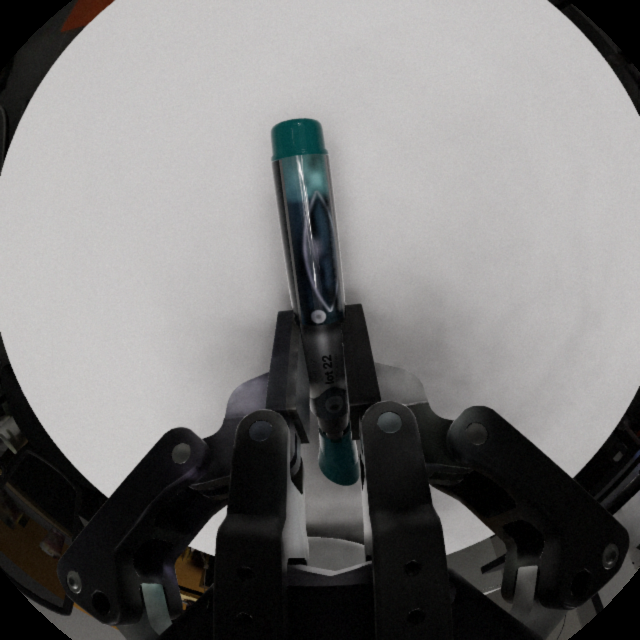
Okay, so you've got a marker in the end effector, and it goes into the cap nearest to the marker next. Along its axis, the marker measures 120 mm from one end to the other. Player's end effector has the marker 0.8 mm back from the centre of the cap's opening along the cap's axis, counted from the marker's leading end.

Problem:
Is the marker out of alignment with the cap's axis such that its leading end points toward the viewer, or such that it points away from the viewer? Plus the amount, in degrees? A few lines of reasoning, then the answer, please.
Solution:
Leading end at [337, 441]
50 mm back along its center line: [326, 349]
If it were straight, that would be at [322, 343]
The difference has a component of 5.4 px toward the viewer
At about 1.41 px/mm, that's 5.4 / 1.41 = 3.8 mm
Its tail end leans asin(3.8 / 50) = 4° that way, so its leading end points away from the viewer
Final answer: 4° away
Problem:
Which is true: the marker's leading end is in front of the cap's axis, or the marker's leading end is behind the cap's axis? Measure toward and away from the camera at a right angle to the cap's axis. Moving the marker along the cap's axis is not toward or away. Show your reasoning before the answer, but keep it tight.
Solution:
Leading end at [337, 441], cap at [335, 427]
Gap along the axis ≈ 0.8 mm
Pushed straight in, it lands at [337, 442]
Its miss has a component of 15.0 px toward the viewer
Scale that way ≈ 1.55 px/mm
Offset = 15.0 / 1.55 = 9.7 mm
Final answer: in front
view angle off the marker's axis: 37°
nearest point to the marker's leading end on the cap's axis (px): [335, 426]
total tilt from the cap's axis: 5°
